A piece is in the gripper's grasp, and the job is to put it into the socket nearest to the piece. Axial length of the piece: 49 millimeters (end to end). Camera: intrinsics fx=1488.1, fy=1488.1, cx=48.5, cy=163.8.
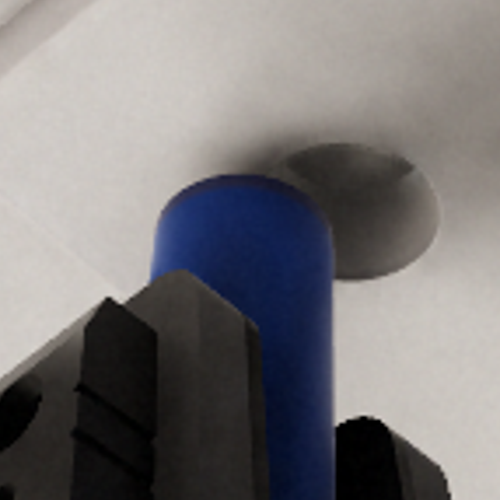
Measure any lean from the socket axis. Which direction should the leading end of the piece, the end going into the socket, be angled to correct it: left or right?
right

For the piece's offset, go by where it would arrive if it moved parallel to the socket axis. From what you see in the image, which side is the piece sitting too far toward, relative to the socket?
The left

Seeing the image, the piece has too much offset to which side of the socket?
The left

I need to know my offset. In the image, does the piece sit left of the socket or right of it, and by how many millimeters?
Left of it, 9.1 mm
